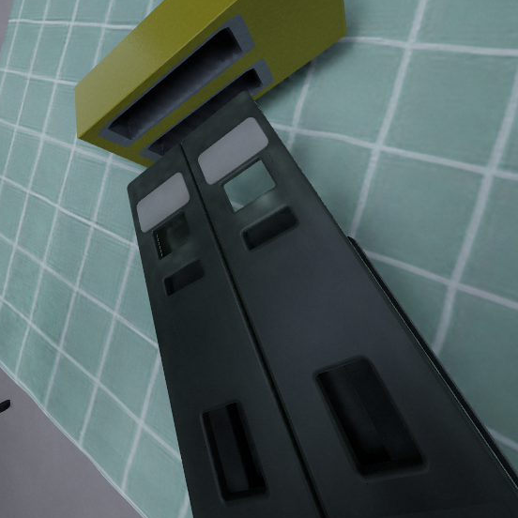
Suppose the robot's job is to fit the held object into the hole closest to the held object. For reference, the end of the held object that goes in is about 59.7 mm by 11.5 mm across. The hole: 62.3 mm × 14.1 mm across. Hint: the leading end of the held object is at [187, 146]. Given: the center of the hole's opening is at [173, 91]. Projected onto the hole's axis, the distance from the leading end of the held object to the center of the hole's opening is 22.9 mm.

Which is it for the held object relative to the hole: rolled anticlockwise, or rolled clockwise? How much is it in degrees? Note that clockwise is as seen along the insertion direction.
anticlockwise, 3°

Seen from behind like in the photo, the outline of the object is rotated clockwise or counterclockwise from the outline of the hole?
counterclockwise

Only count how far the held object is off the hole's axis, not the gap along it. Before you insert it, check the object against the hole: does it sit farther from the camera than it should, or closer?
Farther

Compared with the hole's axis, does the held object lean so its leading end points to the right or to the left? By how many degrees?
left, 1°
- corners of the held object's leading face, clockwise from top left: [125, 185], [244, 88], [256, 102], [144, 190]
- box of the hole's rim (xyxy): [106, 24, 244, 141]
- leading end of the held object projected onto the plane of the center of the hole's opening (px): [173, 106]
